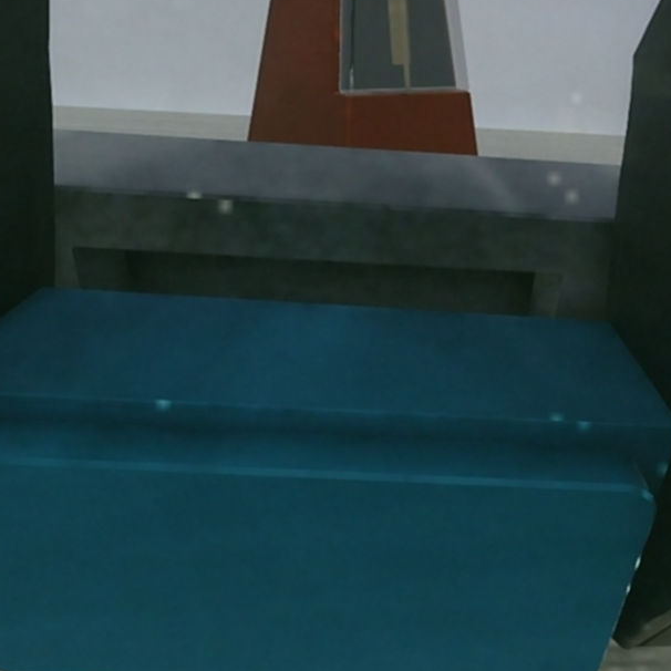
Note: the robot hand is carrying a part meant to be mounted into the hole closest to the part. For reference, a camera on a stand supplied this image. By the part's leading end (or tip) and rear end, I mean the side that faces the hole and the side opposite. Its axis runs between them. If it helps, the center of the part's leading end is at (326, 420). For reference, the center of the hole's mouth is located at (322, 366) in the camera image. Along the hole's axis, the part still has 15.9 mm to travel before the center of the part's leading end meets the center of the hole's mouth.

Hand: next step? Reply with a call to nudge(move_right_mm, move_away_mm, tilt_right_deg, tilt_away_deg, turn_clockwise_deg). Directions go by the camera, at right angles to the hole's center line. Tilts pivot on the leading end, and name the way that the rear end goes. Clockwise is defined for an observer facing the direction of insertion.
nudge(-1.9, 2.8, 0, 0, -1)

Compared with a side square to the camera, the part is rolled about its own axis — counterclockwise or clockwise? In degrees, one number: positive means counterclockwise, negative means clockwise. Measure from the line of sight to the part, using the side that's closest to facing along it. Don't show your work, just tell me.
8

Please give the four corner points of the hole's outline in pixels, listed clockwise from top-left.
(70, 246), (563, 273), (525, 463), (114, 446)

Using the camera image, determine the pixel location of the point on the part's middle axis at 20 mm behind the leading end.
(302, 553)

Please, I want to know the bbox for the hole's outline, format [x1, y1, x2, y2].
[70, 246, 563, 463]

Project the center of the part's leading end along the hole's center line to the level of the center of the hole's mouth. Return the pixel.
(338, 352)

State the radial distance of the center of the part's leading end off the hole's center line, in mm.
3.4 mm
